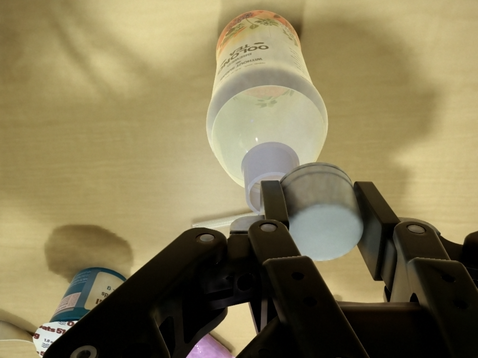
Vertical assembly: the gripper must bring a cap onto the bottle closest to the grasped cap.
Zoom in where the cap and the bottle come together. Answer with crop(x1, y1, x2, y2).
crop(180, 50, 420, 290)
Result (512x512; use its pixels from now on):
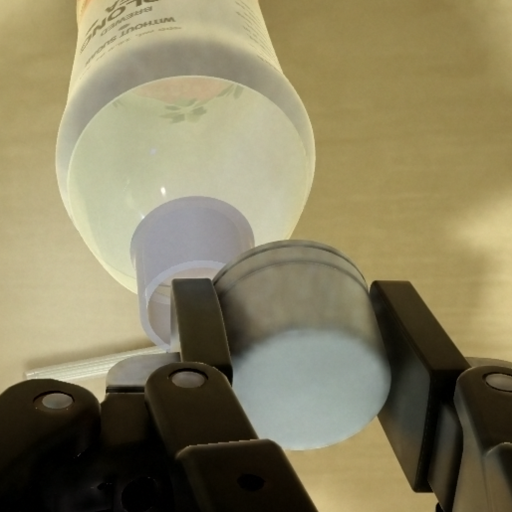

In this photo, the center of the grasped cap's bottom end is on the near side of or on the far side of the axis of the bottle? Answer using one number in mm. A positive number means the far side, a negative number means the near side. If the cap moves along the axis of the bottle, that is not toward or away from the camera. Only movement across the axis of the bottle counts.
-3.1

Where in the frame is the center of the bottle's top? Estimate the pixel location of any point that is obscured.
[201, 311]

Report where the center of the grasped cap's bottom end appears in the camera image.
[283, 305]

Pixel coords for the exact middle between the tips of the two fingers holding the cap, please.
[285, 326]

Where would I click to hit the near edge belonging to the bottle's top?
[190, 261]

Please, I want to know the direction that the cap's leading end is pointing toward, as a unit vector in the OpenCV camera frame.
[0.01, -0.58, 0.82]

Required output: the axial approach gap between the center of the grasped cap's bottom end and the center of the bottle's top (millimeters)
6.5

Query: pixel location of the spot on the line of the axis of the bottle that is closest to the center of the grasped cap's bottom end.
[203, 331]

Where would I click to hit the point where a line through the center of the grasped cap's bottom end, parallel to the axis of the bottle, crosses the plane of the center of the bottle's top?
[279, 285]

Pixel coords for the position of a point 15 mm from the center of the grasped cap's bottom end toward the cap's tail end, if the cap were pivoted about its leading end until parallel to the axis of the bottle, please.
[296, 356]
